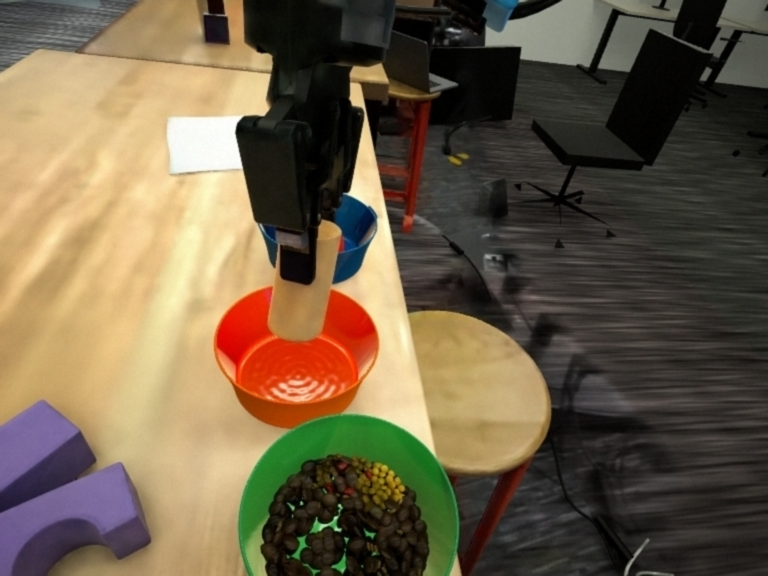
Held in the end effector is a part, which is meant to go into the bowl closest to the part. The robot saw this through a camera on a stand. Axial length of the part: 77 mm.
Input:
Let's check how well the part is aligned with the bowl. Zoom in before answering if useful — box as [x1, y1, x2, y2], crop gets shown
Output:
[150, 180, 500, 530]
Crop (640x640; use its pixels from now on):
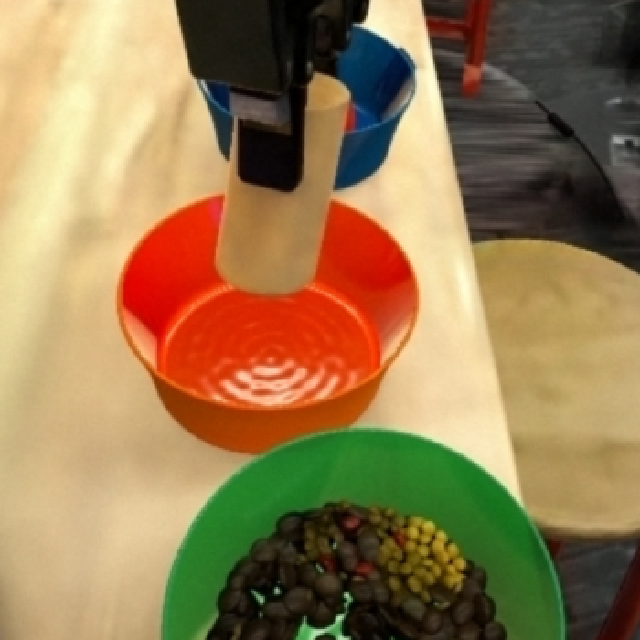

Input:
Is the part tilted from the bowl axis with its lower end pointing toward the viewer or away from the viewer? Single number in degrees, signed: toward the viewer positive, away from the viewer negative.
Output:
+11

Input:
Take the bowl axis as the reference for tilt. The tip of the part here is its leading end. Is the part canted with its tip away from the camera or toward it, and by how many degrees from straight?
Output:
Tip toward the camera, 11°

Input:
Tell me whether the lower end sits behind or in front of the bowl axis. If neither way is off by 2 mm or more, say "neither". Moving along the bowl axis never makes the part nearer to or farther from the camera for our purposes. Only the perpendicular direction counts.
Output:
in front
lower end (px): (265, 267)
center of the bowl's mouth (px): (273, 285)
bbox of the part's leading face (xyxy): [215, 239, 315, 297]
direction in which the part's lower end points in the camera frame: [-0.22, 0.86, 0.47]
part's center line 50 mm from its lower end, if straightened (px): (267, 167)
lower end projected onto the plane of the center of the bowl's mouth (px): (265, 299)
